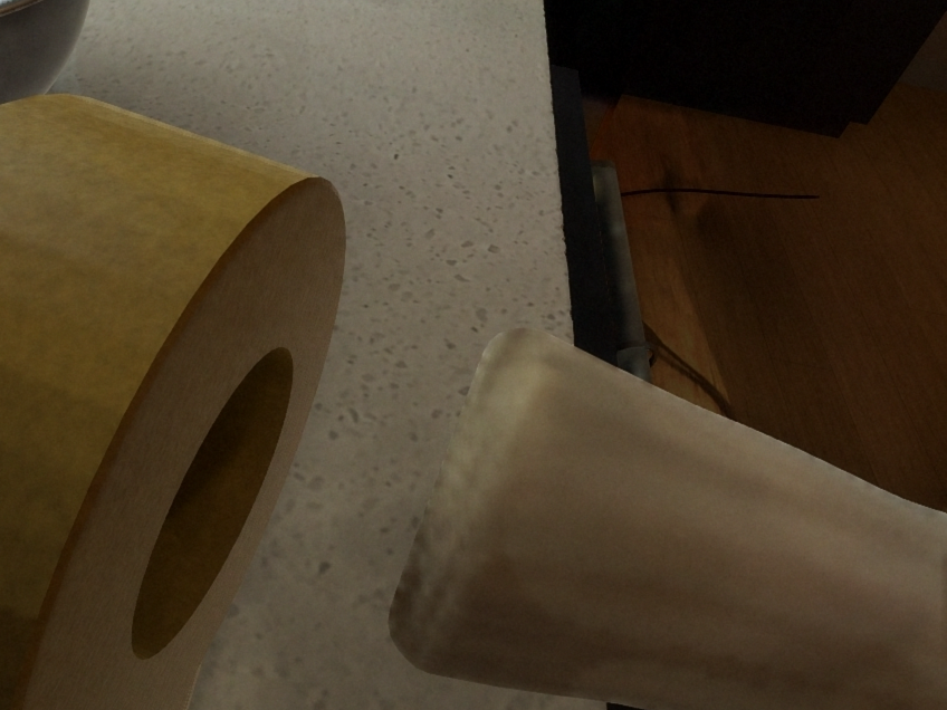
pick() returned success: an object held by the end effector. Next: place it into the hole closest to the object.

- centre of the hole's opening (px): [224, 495]
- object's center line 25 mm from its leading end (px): [630, 551]
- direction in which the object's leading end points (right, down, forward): [-0.93, -0.34, 0.13]
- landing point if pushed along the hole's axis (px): [233, 396]

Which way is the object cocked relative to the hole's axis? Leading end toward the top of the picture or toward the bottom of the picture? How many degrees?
0 deg

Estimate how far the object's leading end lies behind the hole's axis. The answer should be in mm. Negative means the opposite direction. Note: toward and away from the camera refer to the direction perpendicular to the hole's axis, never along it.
-17.6

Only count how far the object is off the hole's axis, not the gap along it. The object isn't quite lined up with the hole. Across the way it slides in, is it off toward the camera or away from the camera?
toward
